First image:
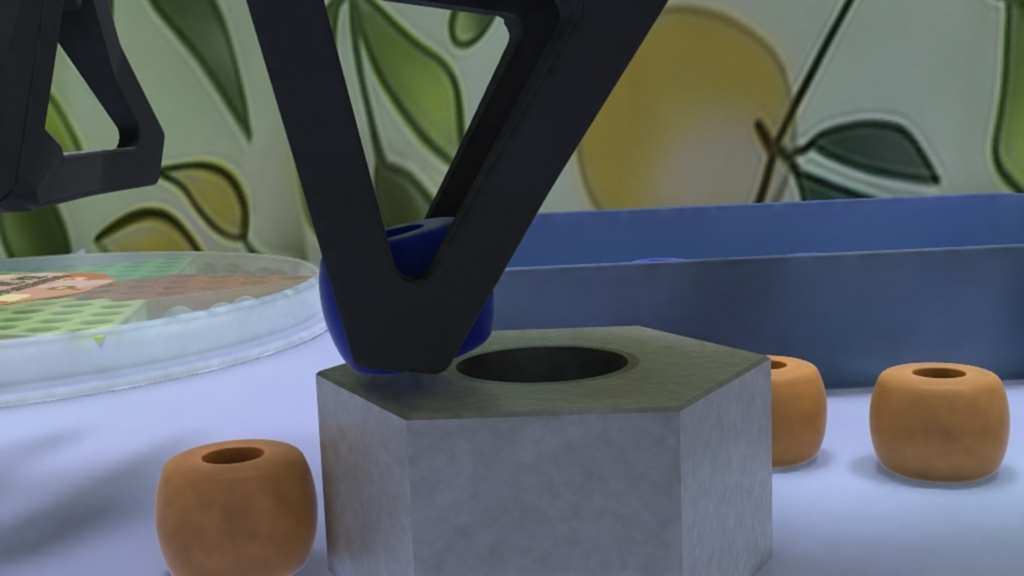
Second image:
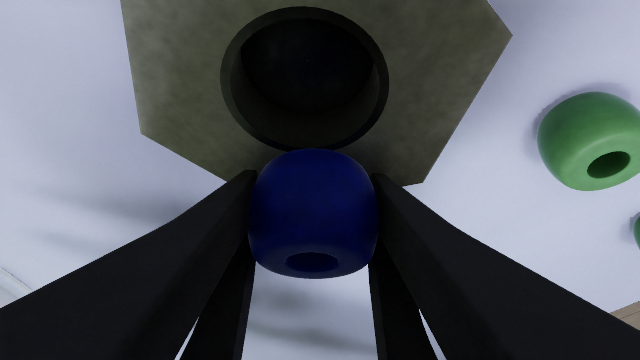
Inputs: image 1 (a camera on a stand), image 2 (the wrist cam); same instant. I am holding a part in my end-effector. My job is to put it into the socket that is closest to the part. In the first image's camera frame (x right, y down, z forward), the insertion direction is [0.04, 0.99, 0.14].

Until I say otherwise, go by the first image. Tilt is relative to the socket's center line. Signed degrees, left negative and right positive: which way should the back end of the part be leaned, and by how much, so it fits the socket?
+11°

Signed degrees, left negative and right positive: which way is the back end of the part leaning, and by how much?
-11°

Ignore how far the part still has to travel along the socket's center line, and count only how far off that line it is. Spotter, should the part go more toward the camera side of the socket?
No

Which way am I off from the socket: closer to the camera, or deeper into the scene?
Closer to the camera.

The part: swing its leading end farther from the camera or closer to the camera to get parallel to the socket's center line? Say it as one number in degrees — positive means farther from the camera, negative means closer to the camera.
-2

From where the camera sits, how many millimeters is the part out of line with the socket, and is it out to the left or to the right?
20.2 mm, to the left
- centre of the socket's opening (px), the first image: (541, 363)
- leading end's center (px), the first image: (422, 354)
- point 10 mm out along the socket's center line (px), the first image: (539, 306)
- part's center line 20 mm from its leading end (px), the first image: (393, 239)
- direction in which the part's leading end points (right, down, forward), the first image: [0.23, 0.96, 0.18]
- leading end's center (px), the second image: (314, 176)
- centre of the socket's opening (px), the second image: (304, 91)
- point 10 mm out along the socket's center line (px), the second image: (302, 122)
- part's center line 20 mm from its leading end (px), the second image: (312, 257)
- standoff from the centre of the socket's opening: 0.0035 m
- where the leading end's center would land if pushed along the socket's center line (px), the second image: (314, 166)
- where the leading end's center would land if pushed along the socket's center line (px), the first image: (423, 375)

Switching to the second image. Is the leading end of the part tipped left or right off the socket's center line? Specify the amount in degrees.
left, 1°

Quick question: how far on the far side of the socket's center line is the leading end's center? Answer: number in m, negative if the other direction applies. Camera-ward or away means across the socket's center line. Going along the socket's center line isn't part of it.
0.0206

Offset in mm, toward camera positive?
-20.6 mm
